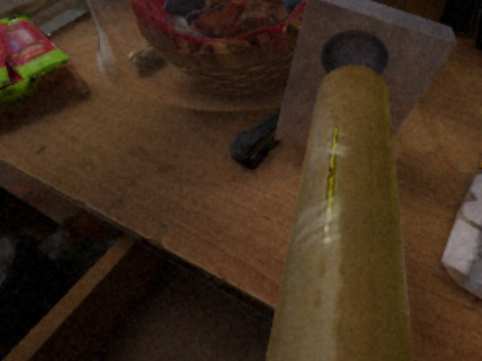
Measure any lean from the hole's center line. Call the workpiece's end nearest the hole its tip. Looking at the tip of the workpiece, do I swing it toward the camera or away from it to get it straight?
Toward

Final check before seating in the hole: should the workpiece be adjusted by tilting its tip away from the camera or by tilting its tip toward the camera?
It should be adjusted by tilting its tip 4° toward the camera.

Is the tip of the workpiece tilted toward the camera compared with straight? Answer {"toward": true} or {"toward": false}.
{"toward": false}
